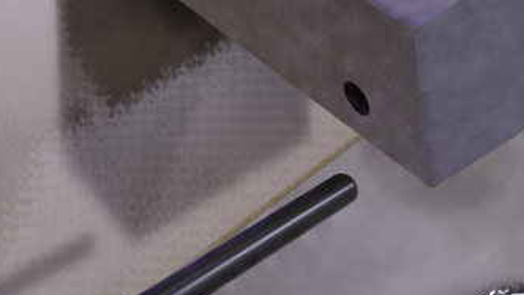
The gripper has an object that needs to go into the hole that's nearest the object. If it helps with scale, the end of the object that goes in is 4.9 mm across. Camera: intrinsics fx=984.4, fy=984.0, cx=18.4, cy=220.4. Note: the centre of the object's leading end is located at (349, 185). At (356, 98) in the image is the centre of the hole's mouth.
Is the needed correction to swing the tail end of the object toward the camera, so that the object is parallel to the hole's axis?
No
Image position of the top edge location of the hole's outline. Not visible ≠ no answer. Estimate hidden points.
(345, 82)
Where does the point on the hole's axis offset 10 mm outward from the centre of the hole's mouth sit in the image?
(297, 134)
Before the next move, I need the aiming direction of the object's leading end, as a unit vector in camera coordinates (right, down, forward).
[0.82, -0.46, 0.32]
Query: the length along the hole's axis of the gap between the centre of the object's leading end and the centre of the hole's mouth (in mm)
8.1
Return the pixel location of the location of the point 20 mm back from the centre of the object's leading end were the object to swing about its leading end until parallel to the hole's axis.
(229, 259)
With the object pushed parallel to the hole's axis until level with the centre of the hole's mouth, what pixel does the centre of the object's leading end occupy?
(397, 155)
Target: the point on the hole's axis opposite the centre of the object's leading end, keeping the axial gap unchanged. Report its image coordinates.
(308, 128)
